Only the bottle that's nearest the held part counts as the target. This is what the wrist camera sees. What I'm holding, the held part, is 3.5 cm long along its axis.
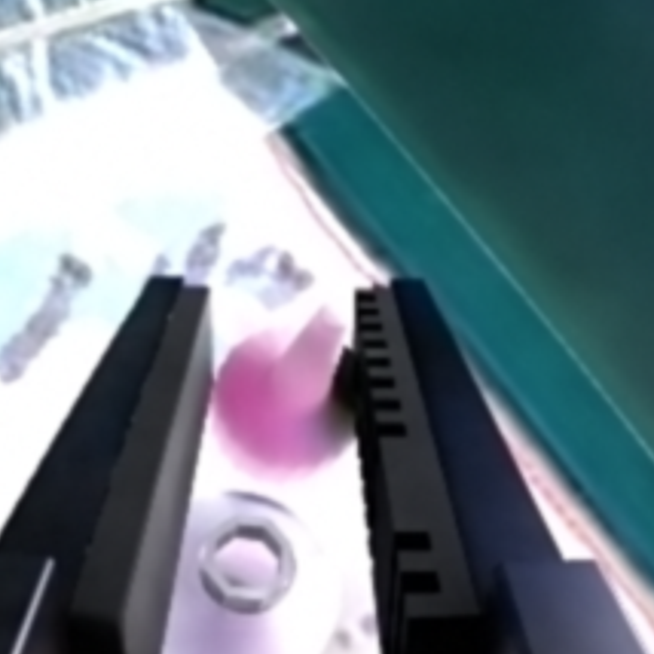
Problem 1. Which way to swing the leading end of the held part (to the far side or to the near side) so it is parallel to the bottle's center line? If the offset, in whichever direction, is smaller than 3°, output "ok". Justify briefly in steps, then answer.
If it were straight, the held part would be seen about 27° from end-on
It's seen about 15° from end-on
Its upper end leans 27 - 15 = 12° to the near side, so its leading end points to the far side
=> near side

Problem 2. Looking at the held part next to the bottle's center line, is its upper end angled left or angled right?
right

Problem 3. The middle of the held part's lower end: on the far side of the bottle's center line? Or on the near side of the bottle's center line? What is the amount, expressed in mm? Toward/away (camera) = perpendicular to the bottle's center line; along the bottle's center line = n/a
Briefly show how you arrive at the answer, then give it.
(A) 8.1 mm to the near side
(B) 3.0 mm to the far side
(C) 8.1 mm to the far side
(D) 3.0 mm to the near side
Leading end at [279, 416], bottle at [248, 556]
Gap along the axis ≈ 28.2 mm
Pushed straight on, it lands at [259, 503]
Its miss has a component of 54.3 px to the far side
Scale that way ≈ 6.73 px/mm
Offset = 54.3 / 6.73 = 8.1 mm
=> C

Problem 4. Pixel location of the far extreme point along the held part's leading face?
[296, 348]

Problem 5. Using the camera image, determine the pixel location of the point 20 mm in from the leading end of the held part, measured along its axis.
[304, 365]

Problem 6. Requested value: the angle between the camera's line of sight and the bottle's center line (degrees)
18°

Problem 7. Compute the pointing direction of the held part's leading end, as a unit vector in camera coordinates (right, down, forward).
[-0.18, 0.32, 0.93]
